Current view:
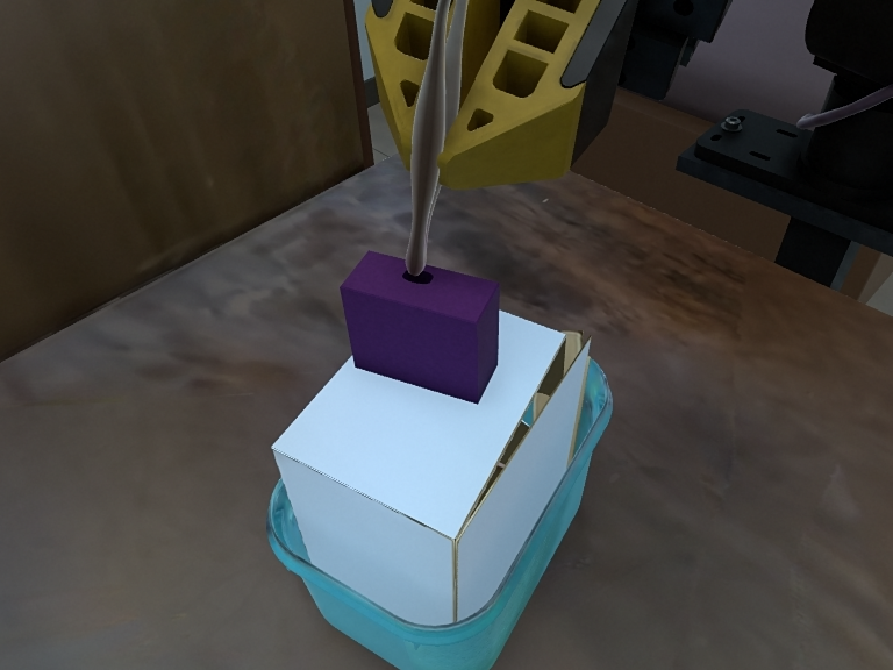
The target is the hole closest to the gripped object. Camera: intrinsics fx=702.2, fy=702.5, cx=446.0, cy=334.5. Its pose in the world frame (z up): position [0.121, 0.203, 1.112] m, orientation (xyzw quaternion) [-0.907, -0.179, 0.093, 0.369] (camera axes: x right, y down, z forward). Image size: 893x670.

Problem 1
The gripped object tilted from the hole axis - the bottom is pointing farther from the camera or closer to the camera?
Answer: Farther
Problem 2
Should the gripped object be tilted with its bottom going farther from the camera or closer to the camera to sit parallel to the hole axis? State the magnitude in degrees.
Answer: 5° closer
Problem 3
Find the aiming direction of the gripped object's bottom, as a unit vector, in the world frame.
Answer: [-0.19, -0.01, -0.98]
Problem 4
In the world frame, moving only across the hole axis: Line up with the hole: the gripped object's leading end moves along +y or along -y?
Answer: +y
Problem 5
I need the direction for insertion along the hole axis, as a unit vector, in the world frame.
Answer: [0.00, 0.00, -1.00]
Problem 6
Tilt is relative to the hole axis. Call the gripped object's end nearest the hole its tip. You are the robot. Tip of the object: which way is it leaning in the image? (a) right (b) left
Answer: b
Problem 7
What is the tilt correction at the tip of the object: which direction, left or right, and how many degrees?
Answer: Right, 10°
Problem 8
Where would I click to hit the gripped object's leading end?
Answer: [413, 272]
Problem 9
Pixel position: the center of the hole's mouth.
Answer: [417, 276]
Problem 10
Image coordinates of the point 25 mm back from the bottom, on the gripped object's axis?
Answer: [423, 208]
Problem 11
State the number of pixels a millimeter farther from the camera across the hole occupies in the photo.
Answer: 2.1
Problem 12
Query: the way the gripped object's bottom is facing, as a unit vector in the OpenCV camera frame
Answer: [-0.14, 0.65, 0.75]
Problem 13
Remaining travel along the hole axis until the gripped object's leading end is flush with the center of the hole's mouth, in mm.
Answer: 2.8 mm
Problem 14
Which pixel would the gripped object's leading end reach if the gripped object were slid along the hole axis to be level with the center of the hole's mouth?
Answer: [414, 279]
